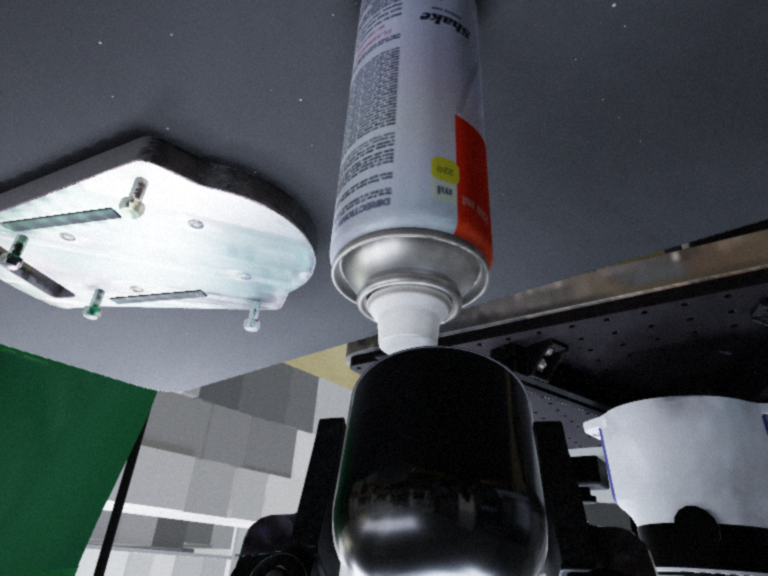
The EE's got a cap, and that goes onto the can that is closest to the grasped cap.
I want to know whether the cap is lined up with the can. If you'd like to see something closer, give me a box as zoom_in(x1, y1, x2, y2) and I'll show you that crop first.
zoom_in(290, 246, 620, 576)
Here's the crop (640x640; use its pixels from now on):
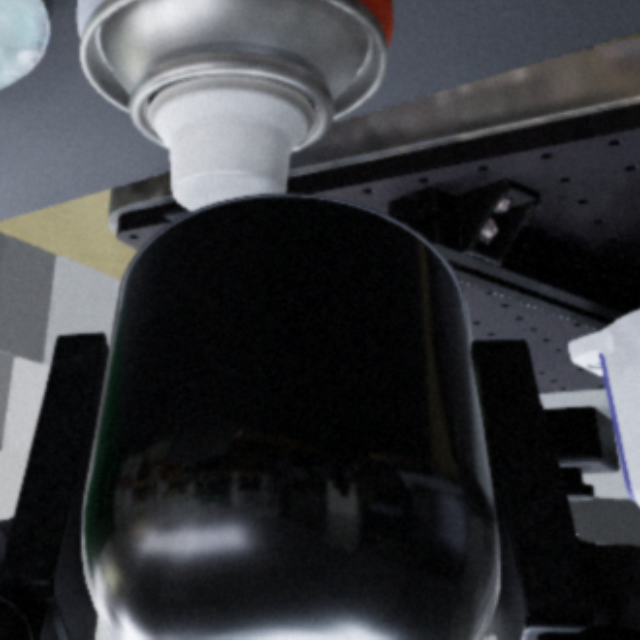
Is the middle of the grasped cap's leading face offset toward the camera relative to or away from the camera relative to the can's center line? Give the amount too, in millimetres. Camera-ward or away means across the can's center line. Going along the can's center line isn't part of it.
10 mm away
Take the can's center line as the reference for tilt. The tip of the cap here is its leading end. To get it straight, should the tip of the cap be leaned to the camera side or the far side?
Lean it 24° to the camera side.
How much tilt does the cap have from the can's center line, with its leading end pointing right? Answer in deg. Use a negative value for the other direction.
1
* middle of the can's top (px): (228,198)
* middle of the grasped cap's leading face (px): (289,321)
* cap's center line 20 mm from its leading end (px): (287,435)
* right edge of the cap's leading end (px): (466,330)
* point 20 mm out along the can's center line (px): (224,329)
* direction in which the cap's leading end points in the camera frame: [0.10, -0.58, 0.81]
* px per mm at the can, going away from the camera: 2.6
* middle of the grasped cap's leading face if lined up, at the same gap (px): (225,298)
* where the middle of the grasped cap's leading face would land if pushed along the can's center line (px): (288,225)
